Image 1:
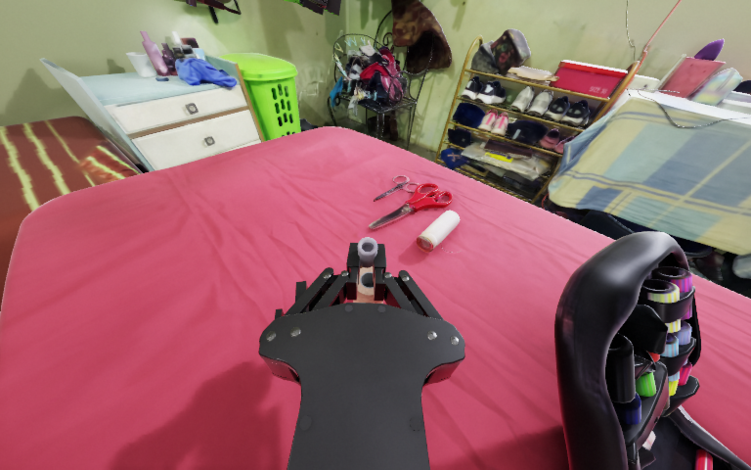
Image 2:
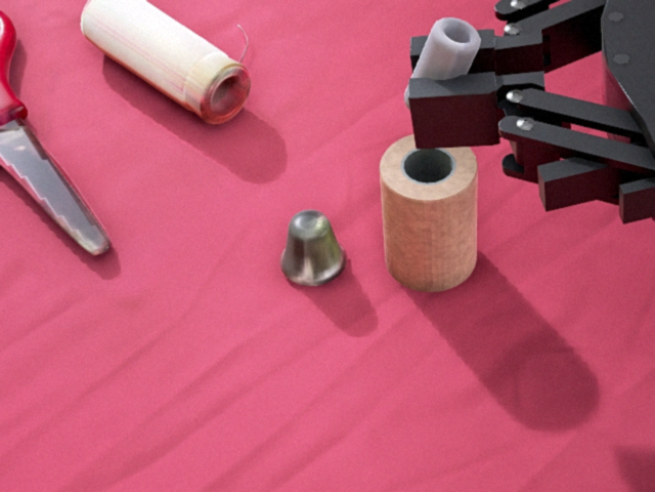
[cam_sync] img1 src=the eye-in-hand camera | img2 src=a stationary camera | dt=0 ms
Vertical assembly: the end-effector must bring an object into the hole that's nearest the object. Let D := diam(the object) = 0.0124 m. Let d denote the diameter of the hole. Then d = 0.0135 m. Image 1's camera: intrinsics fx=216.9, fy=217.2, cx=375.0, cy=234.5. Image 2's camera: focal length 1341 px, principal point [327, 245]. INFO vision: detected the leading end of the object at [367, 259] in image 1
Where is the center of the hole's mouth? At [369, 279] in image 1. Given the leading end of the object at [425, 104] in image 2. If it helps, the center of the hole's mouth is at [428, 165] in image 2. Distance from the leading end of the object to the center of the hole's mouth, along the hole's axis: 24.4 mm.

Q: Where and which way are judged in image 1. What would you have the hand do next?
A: Tilt the object's upper end 19° away from the camera, pivoting on its lower end. Shift the object 2.5 mm right. Then push it straight in.
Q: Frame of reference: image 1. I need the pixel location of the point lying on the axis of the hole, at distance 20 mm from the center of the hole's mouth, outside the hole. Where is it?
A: [370, 264]
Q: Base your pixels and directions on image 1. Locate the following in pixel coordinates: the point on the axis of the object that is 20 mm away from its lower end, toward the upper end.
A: [367, 249]
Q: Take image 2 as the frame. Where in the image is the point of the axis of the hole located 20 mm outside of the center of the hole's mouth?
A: [427, 110]
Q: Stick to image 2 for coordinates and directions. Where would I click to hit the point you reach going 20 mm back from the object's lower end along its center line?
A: [451, 47]
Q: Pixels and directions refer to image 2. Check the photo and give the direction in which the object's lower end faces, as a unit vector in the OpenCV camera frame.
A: [-0.26, 0.63, 0.73]
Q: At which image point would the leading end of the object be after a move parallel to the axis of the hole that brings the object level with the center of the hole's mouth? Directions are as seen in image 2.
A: [427, 172]
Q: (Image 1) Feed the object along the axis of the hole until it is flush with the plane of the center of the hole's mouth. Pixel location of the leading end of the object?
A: [366, 279]
